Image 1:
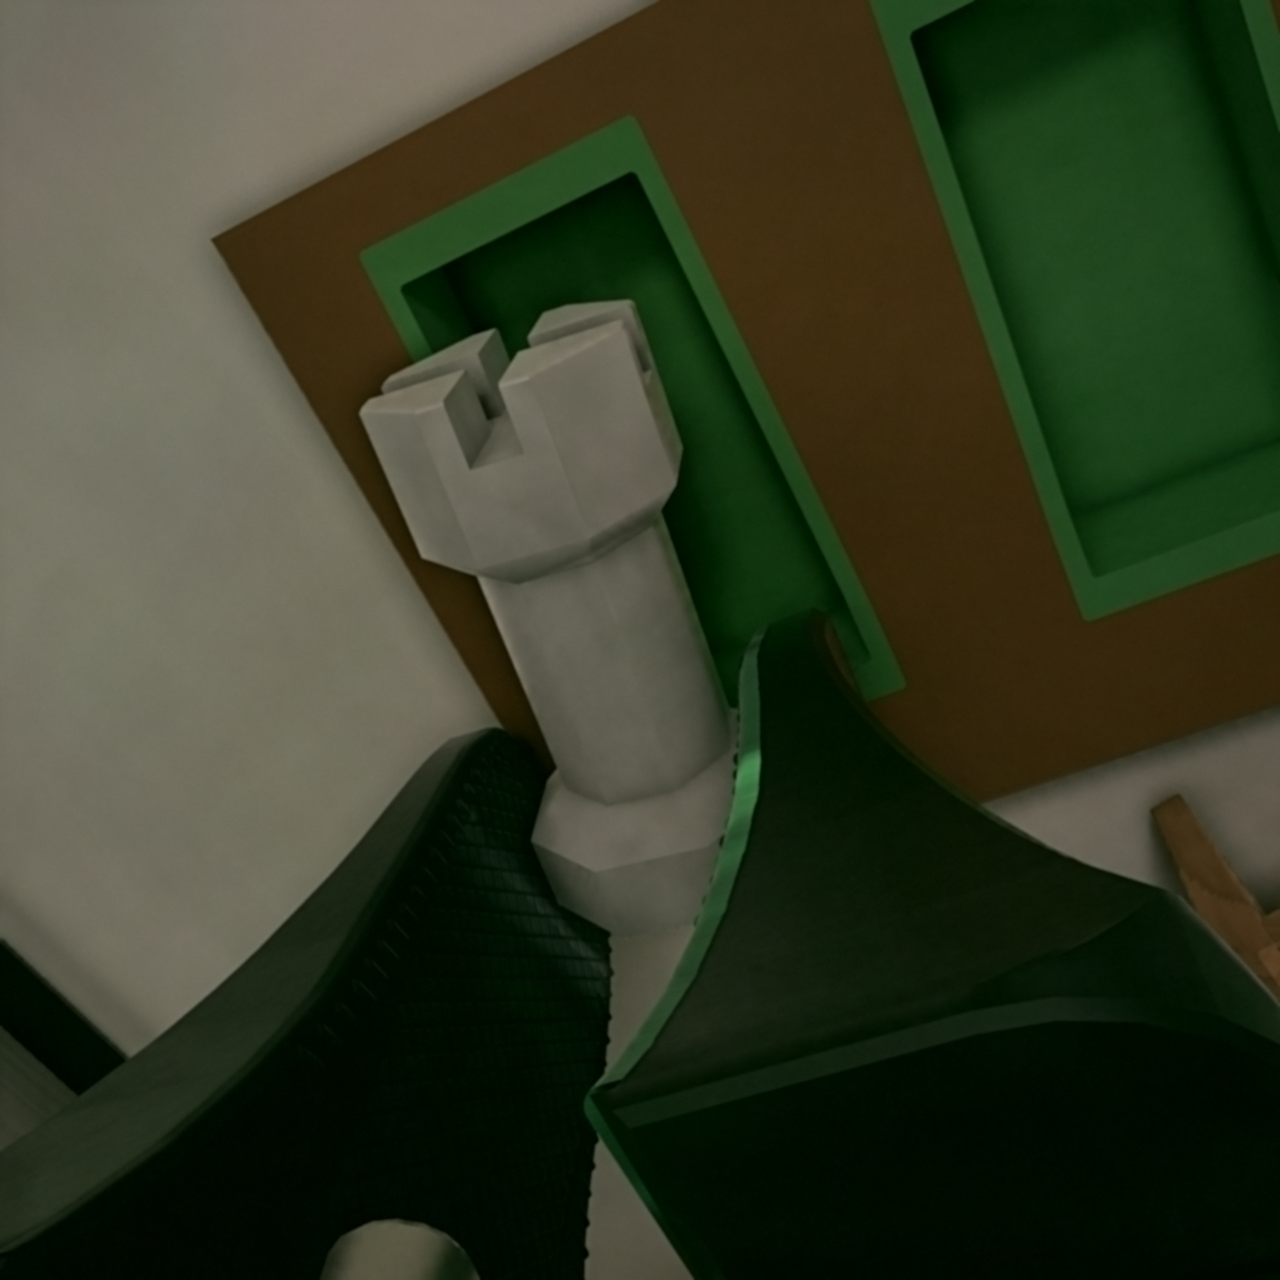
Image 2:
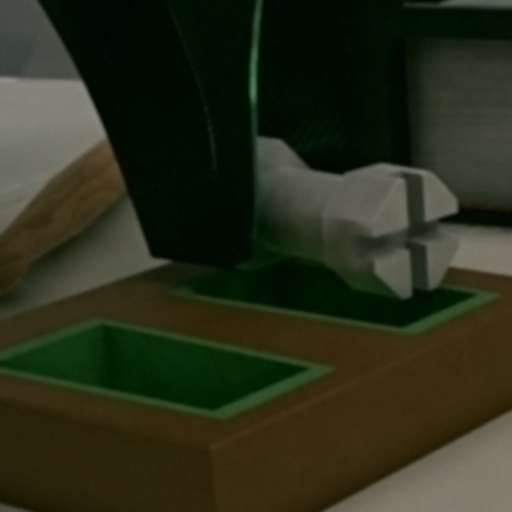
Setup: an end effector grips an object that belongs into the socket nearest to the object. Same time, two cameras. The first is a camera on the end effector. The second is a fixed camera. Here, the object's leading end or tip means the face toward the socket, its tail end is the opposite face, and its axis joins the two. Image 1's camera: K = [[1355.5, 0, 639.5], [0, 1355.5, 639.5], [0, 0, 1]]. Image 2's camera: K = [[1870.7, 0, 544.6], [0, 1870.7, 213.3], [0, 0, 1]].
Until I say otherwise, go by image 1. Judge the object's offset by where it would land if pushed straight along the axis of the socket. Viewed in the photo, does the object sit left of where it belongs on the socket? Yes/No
Yes
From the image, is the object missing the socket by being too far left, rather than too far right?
Yes
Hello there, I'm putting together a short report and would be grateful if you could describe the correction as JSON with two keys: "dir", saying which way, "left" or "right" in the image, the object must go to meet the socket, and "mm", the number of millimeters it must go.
{"dir": "right", "mm": 1}
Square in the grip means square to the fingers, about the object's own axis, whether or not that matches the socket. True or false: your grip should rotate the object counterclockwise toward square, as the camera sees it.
True
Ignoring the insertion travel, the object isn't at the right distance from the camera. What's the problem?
It's too far from the camera.
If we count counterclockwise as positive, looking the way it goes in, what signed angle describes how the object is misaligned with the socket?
-7°
